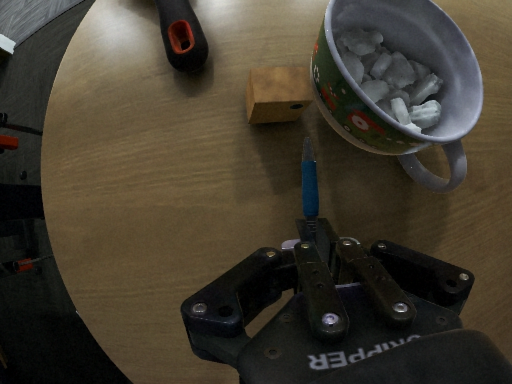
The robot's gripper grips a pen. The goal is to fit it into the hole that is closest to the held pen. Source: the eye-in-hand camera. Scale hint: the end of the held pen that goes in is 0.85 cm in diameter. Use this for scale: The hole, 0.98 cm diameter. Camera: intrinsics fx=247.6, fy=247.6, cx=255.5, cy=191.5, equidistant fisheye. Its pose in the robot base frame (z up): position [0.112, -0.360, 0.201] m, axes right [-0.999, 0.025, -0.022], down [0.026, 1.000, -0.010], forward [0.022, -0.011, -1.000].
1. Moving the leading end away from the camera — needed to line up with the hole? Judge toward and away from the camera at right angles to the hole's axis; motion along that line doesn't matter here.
no
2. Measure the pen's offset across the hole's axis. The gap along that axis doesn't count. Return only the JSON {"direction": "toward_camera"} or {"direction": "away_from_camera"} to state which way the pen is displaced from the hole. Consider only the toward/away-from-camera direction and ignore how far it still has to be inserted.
{"direction": "away_from_camera"}
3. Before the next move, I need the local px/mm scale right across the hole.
1.4
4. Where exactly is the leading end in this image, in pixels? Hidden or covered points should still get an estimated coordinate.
[307, 137]
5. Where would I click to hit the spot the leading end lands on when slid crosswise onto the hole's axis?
[301, 137]
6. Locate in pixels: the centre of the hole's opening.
[296, 106]
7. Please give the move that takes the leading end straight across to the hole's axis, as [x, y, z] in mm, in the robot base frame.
[4.8, 0.5, 4.3]
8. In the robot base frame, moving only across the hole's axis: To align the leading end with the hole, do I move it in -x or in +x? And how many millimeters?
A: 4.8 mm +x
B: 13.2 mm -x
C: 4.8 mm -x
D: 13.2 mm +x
A
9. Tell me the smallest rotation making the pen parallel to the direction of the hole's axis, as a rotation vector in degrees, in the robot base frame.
[-1, 0, 6]
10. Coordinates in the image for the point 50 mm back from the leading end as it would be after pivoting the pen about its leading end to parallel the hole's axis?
[316, 209]
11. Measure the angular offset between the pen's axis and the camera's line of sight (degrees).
76°
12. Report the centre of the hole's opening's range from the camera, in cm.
17.5 cm
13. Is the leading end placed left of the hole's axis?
no
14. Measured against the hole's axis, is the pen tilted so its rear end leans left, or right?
left
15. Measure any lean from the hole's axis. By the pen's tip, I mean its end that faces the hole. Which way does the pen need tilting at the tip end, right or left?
Left
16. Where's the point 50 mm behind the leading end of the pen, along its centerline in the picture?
[310, 210]
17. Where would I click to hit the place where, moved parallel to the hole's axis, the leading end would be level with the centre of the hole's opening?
[302, 108]
